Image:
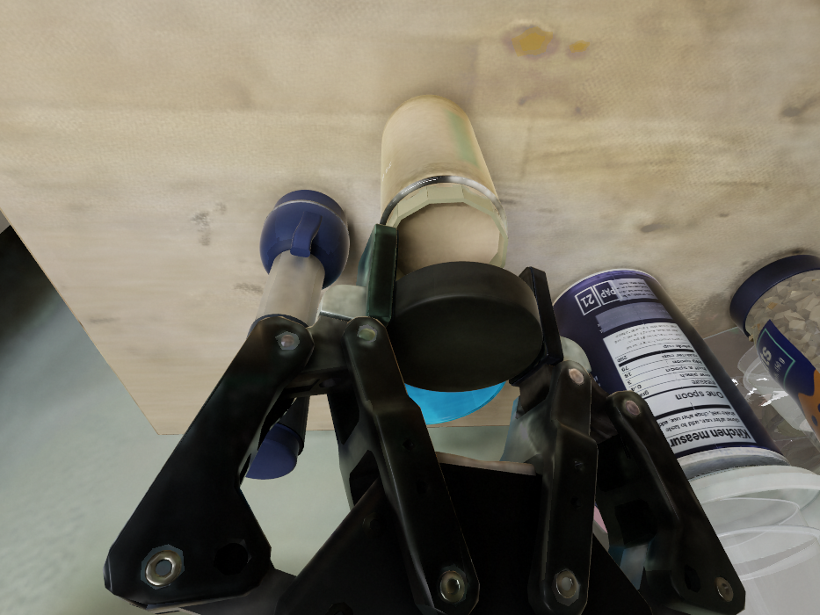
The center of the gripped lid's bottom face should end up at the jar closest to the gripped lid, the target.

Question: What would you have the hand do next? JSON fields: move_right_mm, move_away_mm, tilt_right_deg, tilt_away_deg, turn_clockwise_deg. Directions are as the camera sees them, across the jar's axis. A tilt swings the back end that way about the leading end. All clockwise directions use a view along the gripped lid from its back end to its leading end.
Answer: {"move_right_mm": -0.6, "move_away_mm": -5.1, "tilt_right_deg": 3, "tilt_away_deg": -8, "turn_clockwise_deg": 0}

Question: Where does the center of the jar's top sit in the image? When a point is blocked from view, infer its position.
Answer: (445, 254)

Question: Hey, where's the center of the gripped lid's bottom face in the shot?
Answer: (456, 317)

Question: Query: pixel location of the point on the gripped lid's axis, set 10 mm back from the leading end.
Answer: (457, 343)

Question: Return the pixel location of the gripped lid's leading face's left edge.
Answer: (377, 325)

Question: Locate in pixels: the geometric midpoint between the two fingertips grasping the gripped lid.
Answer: (451, 260)

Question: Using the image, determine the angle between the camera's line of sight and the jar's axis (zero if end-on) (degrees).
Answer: 35.1

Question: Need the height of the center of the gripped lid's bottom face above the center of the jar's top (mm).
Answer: 27

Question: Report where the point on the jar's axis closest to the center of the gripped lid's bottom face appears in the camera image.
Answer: (452, 306)

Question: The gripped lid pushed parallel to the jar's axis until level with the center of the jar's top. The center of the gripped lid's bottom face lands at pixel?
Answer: (448, 266)

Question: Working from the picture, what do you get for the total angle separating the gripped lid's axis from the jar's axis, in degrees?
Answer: 8.1
